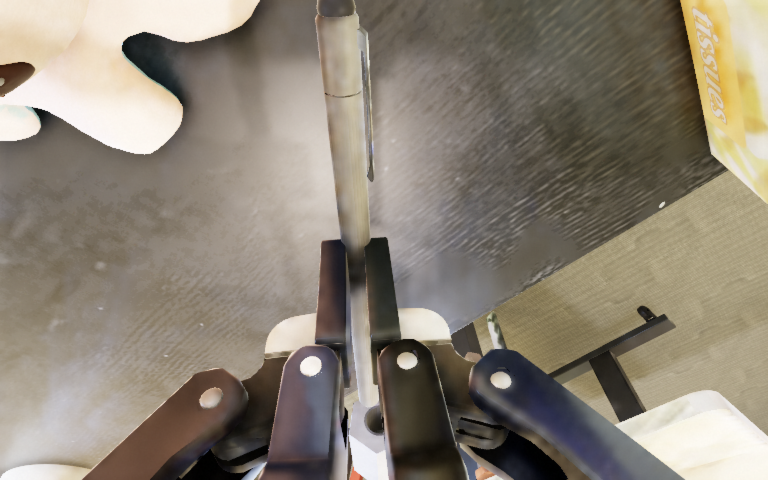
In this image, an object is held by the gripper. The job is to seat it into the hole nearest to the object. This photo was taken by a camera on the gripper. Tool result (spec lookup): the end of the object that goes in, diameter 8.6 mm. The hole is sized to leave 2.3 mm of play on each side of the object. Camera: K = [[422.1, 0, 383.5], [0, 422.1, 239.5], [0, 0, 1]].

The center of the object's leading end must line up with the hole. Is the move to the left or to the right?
right
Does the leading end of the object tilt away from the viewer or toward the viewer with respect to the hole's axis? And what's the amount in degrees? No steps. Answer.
toward, 0.1°
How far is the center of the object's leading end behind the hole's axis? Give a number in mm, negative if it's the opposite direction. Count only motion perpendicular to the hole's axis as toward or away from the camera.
-5
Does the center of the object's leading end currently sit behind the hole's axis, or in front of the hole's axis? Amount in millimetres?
in front, 5 mm
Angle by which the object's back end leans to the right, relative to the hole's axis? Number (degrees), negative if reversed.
-0.2
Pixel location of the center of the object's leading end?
[369, 398]
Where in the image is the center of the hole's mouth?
[379, 420]
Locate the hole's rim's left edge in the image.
[366, 421]
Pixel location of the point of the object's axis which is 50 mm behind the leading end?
[363, 326]
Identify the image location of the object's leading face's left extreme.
[359, 399]
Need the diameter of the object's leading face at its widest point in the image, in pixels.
20 px
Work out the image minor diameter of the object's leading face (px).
19 px
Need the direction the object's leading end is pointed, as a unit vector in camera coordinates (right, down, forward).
[0.02, 0.75, 0.66]
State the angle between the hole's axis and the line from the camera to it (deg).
25.8°
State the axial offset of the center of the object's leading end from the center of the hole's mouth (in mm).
31 mm
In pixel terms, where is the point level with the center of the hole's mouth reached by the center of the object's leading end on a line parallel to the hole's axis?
[371, 431]
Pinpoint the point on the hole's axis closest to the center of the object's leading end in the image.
[378, 386]
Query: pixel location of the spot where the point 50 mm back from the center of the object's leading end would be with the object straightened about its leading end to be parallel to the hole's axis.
[363, 326]
